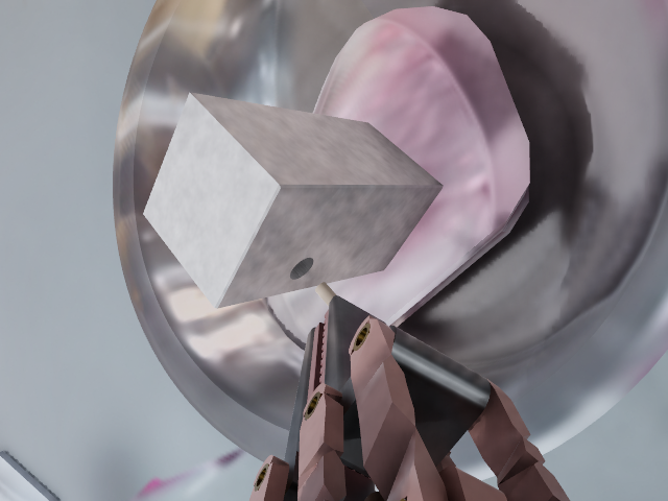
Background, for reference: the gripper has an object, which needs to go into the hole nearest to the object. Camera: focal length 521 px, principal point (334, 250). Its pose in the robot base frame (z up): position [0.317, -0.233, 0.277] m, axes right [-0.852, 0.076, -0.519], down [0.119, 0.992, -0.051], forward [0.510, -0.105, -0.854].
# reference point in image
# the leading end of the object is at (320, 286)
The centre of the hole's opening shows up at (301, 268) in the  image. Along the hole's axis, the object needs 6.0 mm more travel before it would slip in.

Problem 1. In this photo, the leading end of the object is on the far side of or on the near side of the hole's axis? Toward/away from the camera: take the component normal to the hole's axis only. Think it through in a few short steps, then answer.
Leading end at (320, 286), hole at (301, 268)
Gap along the axis ≈ 6.0 mm
Pushed straight in, it lands at (310, 275)
Its miss has a component of 10.8 px to the far side
Scale that way ≈ 1.21 px/mm
Offset = 10.8 / 1.21 = 8.9 mm
Answer: Far side
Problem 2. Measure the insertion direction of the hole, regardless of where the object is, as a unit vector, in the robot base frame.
[0.67, -0.74, 0.00]
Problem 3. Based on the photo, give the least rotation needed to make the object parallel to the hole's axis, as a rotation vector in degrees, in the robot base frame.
[0, 0, 1]
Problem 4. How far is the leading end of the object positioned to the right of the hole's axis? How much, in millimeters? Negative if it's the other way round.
+0.5
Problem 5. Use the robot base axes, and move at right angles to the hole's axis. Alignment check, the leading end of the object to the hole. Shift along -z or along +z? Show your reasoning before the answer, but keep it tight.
Move right ≈ -0.5 mm, along [-0.68, -0.61, -0.41]
Move to the far side ≈ -8.9 mm, along [0.30, 0.27, -0.91]
z: -0.5 × -0.41 + -8.9 × -0.91 = 8.3 mm
Answer: +z
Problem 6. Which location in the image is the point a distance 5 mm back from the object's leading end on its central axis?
(329, 296)
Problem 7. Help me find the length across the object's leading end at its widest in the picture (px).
13
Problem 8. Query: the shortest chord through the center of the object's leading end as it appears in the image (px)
5
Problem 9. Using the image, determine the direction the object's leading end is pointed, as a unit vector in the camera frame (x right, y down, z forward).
[-0.62, -0.66, 0.41]
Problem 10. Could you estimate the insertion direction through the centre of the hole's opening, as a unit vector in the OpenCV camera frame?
[-0.63, -0.65, 0.42]
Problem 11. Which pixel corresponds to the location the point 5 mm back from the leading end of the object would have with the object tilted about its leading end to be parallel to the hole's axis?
(329, 296)
